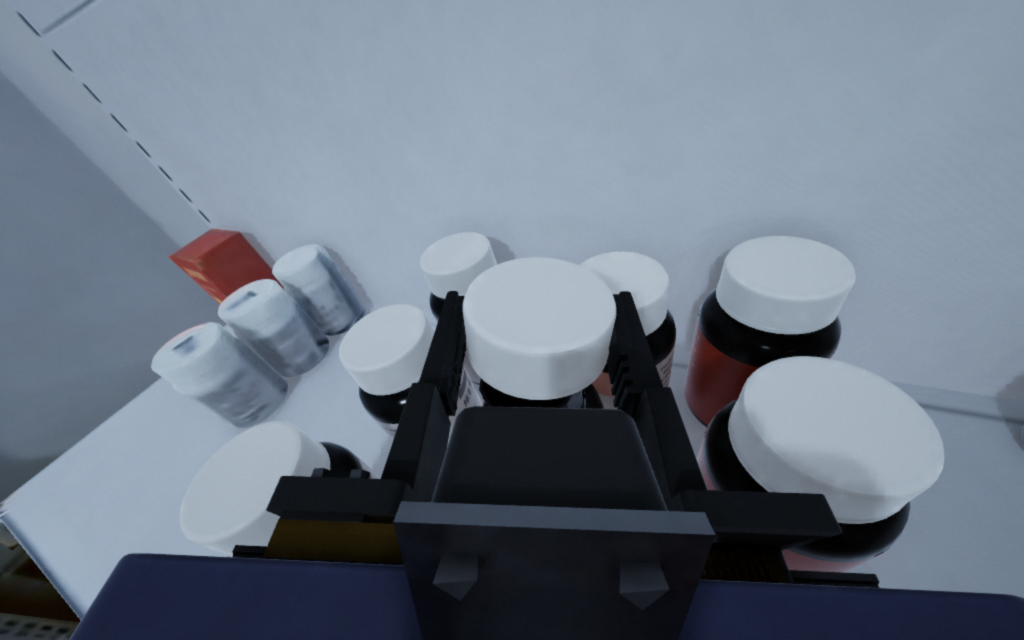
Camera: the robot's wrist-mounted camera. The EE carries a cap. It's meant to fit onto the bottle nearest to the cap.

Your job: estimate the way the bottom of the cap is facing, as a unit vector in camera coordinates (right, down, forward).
[0.02, 0.74, 0.67]
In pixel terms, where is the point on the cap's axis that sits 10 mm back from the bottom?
(537, 319)
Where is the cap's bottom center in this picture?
(536, 341)
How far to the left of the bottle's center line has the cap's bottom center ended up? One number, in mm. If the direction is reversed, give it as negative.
-6.5
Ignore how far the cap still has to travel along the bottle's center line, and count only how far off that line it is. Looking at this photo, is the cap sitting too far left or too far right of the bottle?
It's sitting too far right.
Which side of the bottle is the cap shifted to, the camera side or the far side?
The camera side, 7.6 mm.
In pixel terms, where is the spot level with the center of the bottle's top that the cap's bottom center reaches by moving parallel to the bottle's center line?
(548, 385)
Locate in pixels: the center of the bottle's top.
(528, 375)
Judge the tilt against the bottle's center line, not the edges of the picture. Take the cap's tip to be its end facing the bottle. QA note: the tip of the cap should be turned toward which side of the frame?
Right
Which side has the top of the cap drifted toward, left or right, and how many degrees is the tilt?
Right, 11.5°
